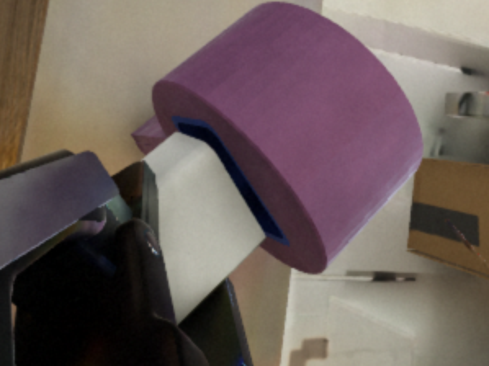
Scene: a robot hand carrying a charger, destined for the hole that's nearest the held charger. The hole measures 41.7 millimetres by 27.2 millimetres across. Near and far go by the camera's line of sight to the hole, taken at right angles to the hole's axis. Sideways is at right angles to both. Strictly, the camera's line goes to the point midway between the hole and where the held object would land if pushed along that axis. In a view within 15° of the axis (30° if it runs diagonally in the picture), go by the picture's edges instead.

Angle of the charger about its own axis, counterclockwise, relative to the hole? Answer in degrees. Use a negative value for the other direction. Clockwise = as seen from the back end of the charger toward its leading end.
-6.0

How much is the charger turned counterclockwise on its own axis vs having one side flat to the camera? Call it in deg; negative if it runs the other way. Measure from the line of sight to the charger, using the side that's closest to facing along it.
-30.9

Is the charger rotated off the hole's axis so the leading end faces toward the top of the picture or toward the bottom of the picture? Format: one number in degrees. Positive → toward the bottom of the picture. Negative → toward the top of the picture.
+0.4

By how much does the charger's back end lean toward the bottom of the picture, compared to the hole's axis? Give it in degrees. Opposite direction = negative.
-0.4

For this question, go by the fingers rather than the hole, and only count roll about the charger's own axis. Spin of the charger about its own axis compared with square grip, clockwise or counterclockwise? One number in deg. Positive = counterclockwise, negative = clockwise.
-1.8

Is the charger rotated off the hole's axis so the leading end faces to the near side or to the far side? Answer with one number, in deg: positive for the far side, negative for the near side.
-0.5
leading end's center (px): (221, 183)
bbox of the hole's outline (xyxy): [173, 121, 288, 242]
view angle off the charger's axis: 75.9°
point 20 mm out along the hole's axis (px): (178, 223)
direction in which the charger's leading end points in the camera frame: [0.75, -0.58, 0.31]
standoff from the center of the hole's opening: 2 mm
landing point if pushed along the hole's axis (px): (227, 178)
